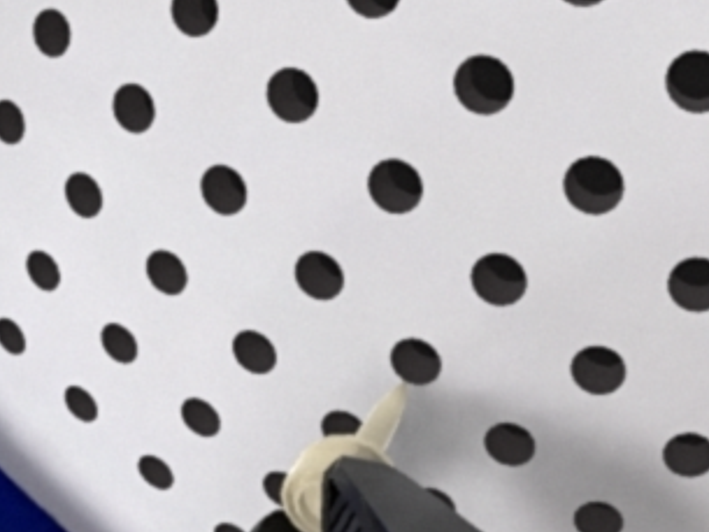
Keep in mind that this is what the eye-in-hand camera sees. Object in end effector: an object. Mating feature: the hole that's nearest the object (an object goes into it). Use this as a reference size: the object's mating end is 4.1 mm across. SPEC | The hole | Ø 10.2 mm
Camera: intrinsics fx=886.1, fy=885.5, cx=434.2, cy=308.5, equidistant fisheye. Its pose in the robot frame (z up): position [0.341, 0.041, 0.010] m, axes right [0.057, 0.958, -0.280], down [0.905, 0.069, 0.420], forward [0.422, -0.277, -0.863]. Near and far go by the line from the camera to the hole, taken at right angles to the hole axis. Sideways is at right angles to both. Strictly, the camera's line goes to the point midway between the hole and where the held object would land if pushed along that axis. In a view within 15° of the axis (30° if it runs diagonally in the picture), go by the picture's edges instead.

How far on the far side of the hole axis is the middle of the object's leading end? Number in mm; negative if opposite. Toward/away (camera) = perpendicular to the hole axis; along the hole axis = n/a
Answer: 2.7
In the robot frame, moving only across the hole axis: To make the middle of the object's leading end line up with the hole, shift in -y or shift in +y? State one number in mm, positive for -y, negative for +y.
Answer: -1.0
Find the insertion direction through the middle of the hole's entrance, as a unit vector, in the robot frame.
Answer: [0.00, 0.00, -1.00]
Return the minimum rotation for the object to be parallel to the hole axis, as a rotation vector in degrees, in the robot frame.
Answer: [-1, -3, 0]
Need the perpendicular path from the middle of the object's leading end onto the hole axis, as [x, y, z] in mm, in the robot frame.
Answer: [-2.5, 1.0, 0.0]
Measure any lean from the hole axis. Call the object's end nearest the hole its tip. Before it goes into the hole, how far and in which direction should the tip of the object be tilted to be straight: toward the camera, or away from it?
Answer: 3° away from the camera
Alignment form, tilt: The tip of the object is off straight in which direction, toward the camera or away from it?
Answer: The tip is off straight by 3° toward the camera.
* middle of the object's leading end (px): (406, 380)
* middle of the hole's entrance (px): (415, 361)
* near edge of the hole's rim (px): (427, 342)
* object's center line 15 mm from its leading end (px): (380, 425)
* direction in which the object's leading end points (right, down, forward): [0.29, -0.47, 0.83]
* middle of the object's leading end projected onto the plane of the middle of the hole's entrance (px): (411, 373)
